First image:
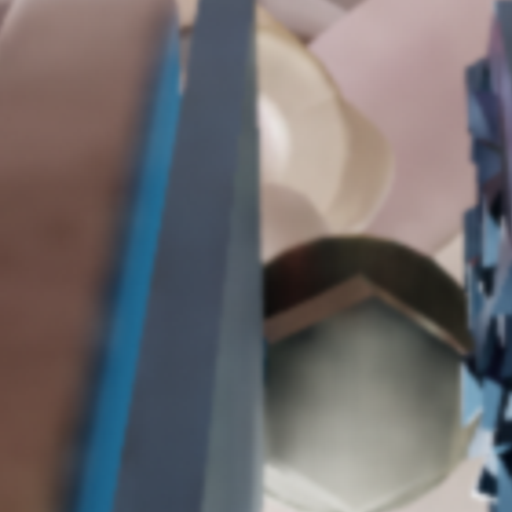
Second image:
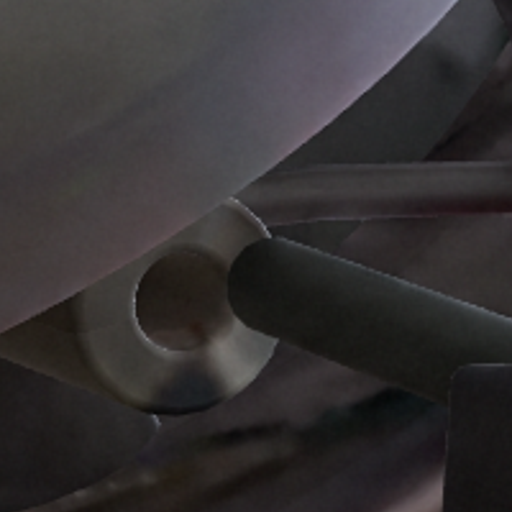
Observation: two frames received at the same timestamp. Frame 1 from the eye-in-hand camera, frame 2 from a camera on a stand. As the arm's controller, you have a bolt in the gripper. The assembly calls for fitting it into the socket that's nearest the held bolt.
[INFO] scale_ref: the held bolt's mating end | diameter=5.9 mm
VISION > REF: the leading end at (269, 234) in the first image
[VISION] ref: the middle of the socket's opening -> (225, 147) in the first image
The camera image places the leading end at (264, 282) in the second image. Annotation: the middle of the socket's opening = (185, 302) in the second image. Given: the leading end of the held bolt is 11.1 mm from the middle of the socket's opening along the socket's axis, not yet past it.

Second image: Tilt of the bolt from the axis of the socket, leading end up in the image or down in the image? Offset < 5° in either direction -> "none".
none

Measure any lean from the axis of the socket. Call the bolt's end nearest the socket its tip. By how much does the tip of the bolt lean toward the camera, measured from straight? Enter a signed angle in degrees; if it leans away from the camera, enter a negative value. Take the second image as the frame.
3°

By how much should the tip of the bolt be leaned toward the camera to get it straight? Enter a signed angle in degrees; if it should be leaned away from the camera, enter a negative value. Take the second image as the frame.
-3°

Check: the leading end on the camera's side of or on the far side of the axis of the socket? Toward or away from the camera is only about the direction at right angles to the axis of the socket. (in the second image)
camera's side

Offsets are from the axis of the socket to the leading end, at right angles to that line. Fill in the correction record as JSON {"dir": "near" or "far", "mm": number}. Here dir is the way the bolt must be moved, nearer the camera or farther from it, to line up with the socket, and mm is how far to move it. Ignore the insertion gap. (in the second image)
{"dir": "far", "mm": 1}
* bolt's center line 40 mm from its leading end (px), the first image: (365, 410)
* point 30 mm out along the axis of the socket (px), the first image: (299, 261)
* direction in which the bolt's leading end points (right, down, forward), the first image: [-0.08, -0.21, 0.97]
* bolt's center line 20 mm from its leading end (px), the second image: (448, 351)
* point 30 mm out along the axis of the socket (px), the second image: (436, 383)
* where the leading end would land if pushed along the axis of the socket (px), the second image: (178, 256)
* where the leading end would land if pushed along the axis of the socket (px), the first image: (244, 194)

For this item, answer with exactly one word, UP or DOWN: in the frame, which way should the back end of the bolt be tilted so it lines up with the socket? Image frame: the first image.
DOWN
